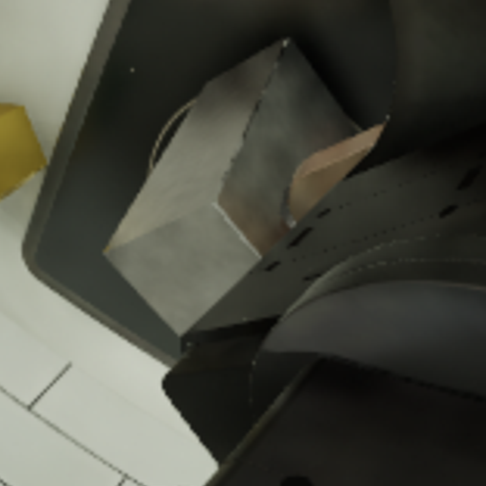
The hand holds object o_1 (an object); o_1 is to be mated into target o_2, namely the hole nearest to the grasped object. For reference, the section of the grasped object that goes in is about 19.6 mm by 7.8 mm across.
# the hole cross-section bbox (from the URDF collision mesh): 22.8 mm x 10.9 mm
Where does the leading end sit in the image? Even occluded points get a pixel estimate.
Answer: (299, 213)
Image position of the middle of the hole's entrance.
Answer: (310, 233)
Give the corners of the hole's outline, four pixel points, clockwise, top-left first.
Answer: (286, 185), (339, 252), (333, 281), (278, 212)
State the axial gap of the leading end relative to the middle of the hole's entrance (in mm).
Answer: 4.9 mm
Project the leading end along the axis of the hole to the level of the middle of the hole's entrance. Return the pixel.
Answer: (281, 221)
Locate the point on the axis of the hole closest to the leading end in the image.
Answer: (327, 225)
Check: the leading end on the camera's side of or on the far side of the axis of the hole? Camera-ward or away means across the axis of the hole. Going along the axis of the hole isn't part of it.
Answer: Camera's side
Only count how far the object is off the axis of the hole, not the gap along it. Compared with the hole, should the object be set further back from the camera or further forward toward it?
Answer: Further back
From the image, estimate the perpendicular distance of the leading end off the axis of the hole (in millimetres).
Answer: 12.0 mm
